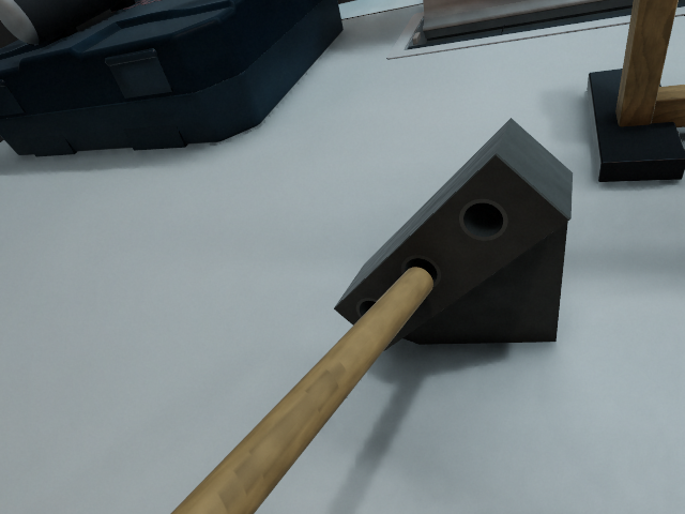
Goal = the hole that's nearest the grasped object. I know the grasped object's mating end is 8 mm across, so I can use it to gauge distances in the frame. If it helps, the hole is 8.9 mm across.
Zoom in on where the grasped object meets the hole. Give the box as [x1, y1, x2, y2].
[320, 200, 470, 350]
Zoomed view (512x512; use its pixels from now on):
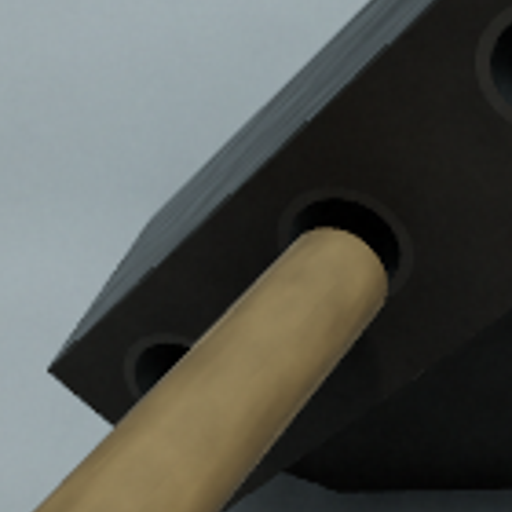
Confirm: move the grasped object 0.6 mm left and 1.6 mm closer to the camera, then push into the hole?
No. That move goes the wrong way. Tilt the grasped object's rear end 9 deg right and 6 deg farther from the camera, pivoting on its leading end. Shift the grasped object 0.6 mm left and 1.6 mm farther from the camera. Then slide it straight in.
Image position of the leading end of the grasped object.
(341, 270)
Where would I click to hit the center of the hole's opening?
(343, 246)
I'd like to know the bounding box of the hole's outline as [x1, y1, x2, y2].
[289, 198, 400, 293]
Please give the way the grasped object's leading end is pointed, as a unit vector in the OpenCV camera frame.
[0.51, -0.38, 0.77]
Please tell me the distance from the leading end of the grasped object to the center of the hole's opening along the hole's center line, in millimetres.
4.8 mm
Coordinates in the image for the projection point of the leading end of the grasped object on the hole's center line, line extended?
(326, 282)
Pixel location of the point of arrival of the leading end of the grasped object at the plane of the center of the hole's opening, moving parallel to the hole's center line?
(358, 235)
